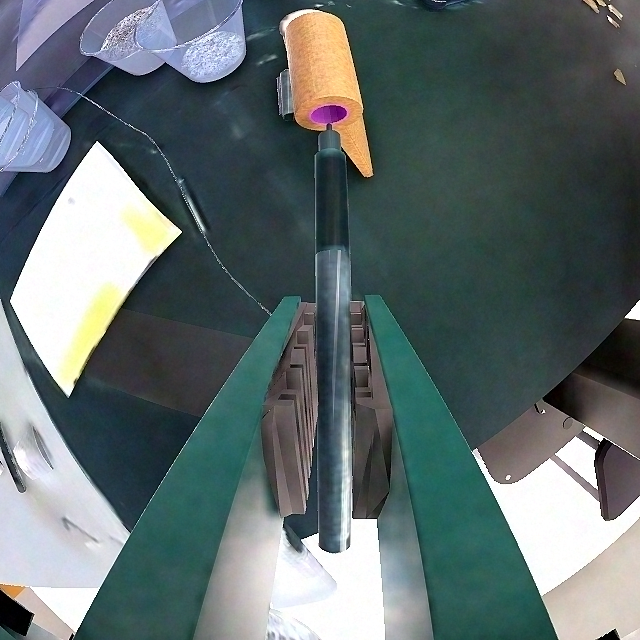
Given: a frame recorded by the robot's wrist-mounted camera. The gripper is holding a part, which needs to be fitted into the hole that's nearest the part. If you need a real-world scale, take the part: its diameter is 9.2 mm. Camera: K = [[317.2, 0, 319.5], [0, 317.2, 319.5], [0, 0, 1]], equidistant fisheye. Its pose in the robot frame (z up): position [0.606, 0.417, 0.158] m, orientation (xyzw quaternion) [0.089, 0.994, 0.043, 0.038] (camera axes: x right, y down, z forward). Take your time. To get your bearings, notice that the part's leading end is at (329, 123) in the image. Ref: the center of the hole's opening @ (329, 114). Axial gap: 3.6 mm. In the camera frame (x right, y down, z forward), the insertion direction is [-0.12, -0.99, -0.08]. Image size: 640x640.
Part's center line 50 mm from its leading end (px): (332, 272)
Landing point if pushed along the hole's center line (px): (327, 114)
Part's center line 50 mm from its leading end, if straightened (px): (349, 277)
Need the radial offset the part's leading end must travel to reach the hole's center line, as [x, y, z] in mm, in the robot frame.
[-0.5, 0.0, -0.1]
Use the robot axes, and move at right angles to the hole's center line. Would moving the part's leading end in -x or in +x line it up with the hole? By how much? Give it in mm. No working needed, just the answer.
-x, 1 mm
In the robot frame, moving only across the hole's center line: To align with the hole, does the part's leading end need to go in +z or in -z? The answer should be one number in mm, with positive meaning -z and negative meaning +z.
0
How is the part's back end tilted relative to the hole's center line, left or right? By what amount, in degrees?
Left, 5°
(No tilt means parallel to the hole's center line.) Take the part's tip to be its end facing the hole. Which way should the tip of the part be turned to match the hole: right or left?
Left
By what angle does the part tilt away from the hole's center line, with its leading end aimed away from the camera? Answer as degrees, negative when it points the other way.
12
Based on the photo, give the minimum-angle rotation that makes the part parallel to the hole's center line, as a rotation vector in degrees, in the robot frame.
[-12, 1, 5]
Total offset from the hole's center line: 1 mm
